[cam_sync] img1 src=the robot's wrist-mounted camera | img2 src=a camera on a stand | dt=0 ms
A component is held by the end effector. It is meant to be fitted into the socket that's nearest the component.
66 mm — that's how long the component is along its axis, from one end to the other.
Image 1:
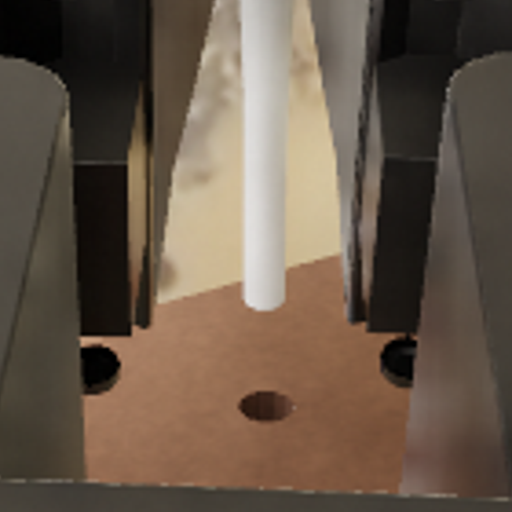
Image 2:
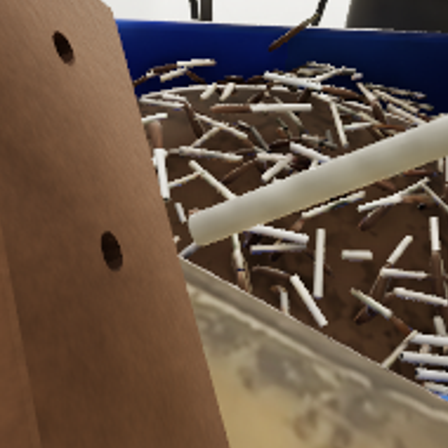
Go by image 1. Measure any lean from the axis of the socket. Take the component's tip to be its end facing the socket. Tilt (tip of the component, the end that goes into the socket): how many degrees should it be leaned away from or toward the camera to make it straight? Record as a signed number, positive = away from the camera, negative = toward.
-2°
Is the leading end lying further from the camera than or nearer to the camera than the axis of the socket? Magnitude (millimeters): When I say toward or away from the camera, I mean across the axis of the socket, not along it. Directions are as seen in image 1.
Further, 2.3 mm
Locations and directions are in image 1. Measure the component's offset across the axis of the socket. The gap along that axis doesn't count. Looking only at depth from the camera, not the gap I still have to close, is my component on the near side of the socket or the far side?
It's on the far side.
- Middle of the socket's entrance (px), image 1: [266, 406]
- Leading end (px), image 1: [264, 299]
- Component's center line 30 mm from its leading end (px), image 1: [266, 49]
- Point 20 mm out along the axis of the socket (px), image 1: [268, 248]
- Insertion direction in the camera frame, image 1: [0.00, 0.94, 0.33]
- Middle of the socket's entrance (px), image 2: [111, 251]
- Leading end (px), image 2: [195, 231]
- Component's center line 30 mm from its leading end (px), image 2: [401, 152]
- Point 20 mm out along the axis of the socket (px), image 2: [238, 206]
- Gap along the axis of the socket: 12.3 mm
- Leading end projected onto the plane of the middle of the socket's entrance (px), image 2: [120, 257]
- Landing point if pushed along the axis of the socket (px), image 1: [263, 394]
